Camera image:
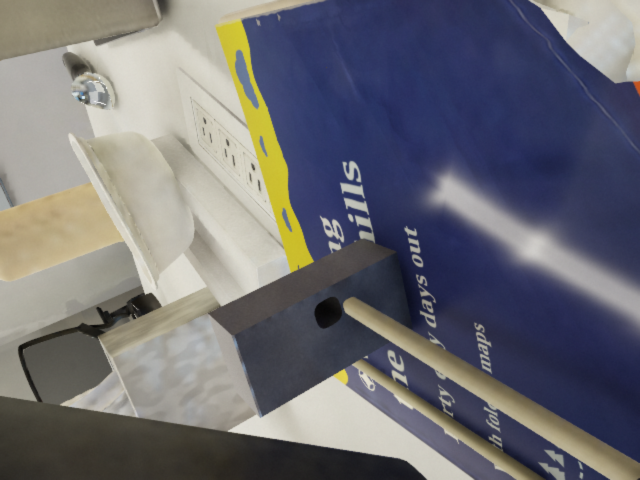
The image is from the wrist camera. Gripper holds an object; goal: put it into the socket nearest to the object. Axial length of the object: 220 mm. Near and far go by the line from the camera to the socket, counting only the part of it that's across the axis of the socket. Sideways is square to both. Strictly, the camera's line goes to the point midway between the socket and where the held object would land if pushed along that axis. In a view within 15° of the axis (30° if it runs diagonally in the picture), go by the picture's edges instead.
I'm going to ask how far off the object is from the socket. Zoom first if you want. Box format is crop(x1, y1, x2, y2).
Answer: crop(300, 230, 420, 350)
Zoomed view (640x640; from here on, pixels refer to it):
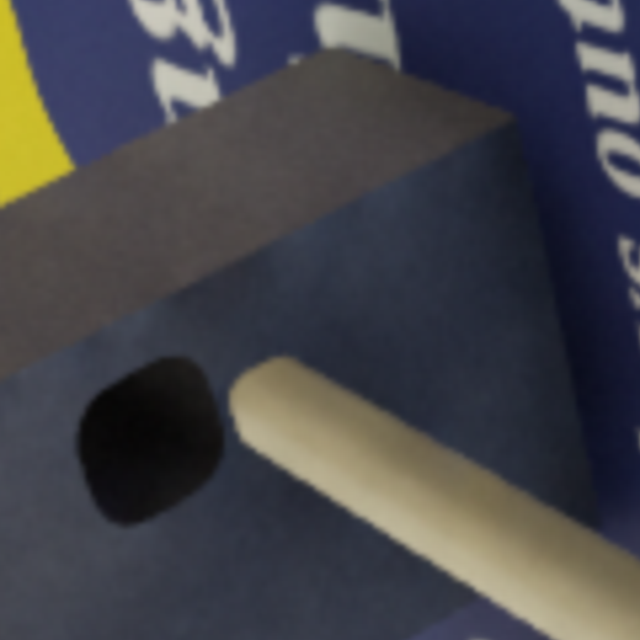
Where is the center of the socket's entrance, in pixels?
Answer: [151, 441]
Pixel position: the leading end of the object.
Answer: [269, 400]
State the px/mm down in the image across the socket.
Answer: 16.1
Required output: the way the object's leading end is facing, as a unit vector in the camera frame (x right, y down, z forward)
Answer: [-0.43, -0.19, 0.88]
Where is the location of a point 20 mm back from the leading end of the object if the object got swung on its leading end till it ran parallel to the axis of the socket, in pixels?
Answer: [470, 513]
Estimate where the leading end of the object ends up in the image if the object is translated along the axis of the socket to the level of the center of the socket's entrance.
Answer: [197, 360]
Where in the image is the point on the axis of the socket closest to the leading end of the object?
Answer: [222, 484]
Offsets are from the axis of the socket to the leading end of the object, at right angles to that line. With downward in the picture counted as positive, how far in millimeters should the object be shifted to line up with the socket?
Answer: +5.8 mm
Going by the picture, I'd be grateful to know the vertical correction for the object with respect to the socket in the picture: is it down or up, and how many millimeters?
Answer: Down, 5.8 mm
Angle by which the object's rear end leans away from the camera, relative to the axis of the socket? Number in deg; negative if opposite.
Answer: -5.7
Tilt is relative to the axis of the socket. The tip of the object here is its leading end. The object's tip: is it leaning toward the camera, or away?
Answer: away
